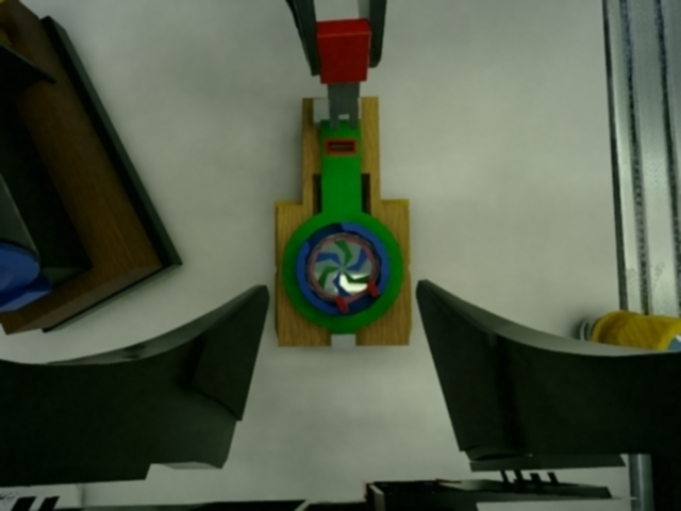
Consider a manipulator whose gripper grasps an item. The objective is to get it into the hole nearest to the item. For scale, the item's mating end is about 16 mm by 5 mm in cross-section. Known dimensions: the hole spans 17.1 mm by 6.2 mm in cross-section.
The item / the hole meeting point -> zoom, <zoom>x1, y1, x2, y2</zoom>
<zoom>240, 10, 440, 210</zoom>
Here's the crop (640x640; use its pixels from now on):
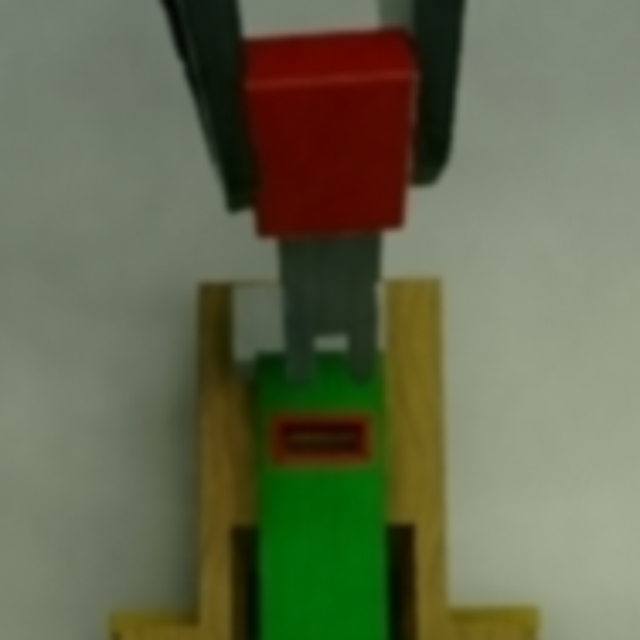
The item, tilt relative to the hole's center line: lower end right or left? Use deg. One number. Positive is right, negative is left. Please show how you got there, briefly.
Lower end at x=331, y=383
50 mm back along its center line: x=327, y=72
If it were straight, that would be at x=332, y=169
The difference has a component of 3.9 px left
At about 7.96 px/mm, that's 3.9 / 7.96 = 0.5 mm
Its back end leans asin(0.5 / 50) = 1° that way, so its lower end points right
=> +1
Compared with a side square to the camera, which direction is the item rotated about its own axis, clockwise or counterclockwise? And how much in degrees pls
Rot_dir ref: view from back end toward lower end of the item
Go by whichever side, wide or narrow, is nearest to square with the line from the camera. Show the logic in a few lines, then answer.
Across its lower end, its midline runs from x=292, y=386 to x=370, y=380
Square to the camera, that would run from x=292, y=384 to x=370, y=382
So it's rolled about 3° counterclockwise
=> Counterclockwise, 3 degrees
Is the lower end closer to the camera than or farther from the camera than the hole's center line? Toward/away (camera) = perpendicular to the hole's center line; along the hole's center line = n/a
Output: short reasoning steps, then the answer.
Lower end at x=331, y=383, hole at x=321, y=439
Gap along the axis ≈ 31.5 mm
Pushed straight in, it lands at x=331, y=459
Its miss has a component of 20.1 px closer to the camera
Scale that way ≈ 4.43 px/mm
Offset = 20.1 / 4.43 = 4.5 mm
=> Closer
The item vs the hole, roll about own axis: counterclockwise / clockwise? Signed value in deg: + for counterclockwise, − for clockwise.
+3
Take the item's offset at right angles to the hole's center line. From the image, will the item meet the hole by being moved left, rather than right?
Yes
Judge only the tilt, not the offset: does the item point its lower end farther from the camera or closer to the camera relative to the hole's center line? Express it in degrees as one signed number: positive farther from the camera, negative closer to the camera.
-17
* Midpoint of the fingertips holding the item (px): x=335, y=141
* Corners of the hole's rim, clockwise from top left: x=281, y=425, x=360, y=424, x=361, y=452, x=281, y=454
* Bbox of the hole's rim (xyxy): [281, 424, 361, 454]
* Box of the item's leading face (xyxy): [291, 373, 371, 393]
